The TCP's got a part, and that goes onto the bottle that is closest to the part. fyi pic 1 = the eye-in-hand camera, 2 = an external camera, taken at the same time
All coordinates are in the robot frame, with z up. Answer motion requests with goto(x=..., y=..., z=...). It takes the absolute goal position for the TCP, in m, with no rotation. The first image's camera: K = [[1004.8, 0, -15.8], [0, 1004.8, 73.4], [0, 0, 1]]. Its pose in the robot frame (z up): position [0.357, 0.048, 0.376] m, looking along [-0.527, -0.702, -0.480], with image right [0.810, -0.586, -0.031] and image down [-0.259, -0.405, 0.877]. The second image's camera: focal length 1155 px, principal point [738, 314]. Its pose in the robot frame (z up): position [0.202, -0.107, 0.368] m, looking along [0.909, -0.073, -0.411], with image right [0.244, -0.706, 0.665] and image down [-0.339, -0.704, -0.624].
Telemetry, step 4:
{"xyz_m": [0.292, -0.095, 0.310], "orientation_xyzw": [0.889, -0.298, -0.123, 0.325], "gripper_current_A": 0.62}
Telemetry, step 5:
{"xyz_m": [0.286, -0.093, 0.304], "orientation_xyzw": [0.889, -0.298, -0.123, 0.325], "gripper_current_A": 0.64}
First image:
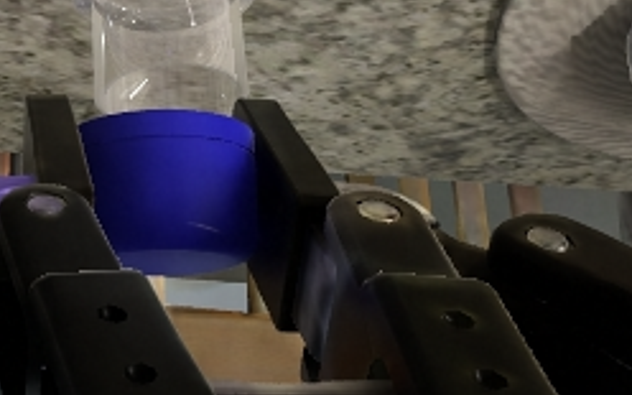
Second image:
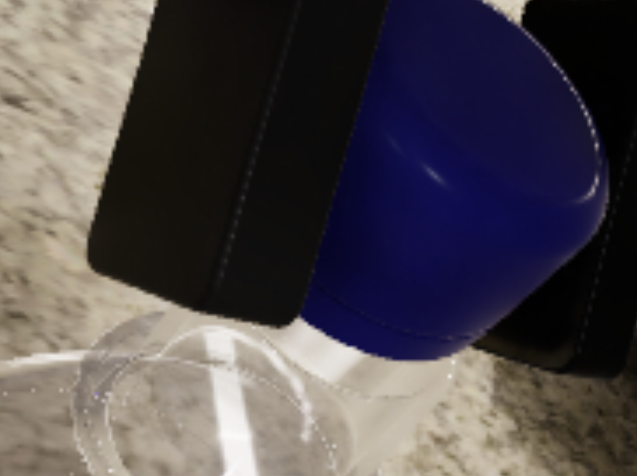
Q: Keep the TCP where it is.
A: goto(x=0.286, y=-0.093, z=0.304)
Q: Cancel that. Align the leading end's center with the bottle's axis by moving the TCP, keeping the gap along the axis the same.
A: goto(x=0.287, y=-0.097, z=0.304)
